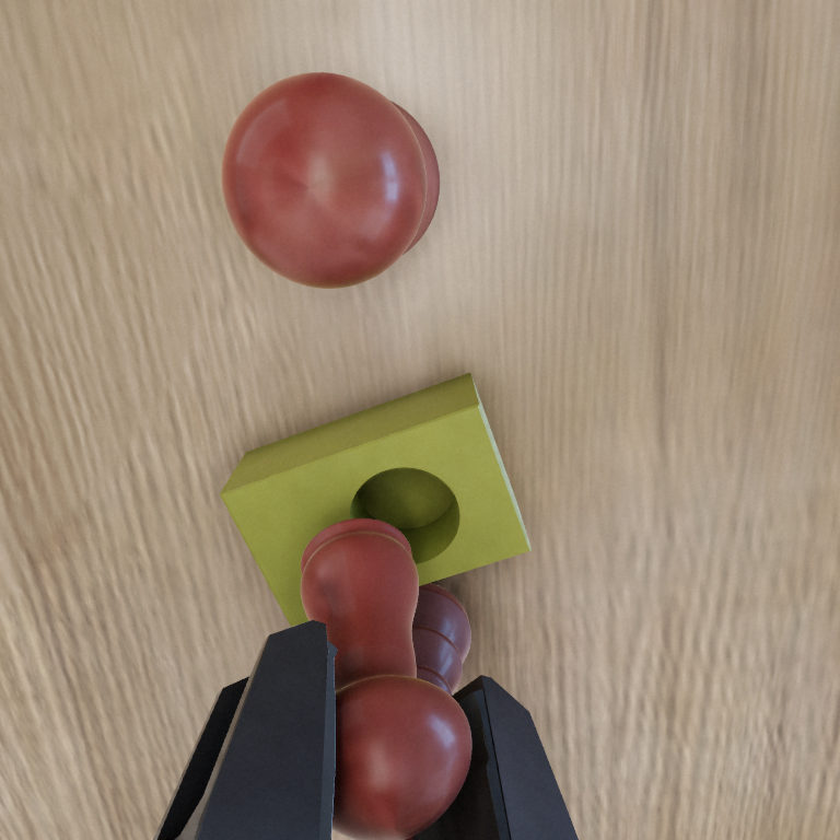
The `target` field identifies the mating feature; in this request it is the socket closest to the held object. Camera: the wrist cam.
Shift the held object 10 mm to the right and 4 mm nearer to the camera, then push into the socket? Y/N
No. Tilt the held object's tail end 11° to the left and 7° nearer to the camera, pivoting on its leading end. Then make that move, and push it straight in.
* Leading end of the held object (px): (356, 560)
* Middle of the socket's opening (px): (404, 517)
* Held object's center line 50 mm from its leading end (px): (387, 775)
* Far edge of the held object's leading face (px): (352, 602)
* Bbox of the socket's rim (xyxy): [349, 467, 460, 565]
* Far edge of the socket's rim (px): (399, 564)
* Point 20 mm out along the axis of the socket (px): (403, 564)
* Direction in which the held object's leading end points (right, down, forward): [-0.18, -0.47, 0.86]
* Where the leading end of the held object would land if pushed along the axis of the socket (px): (361, 530)
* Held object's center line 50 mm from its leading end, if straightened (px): (327, 747)
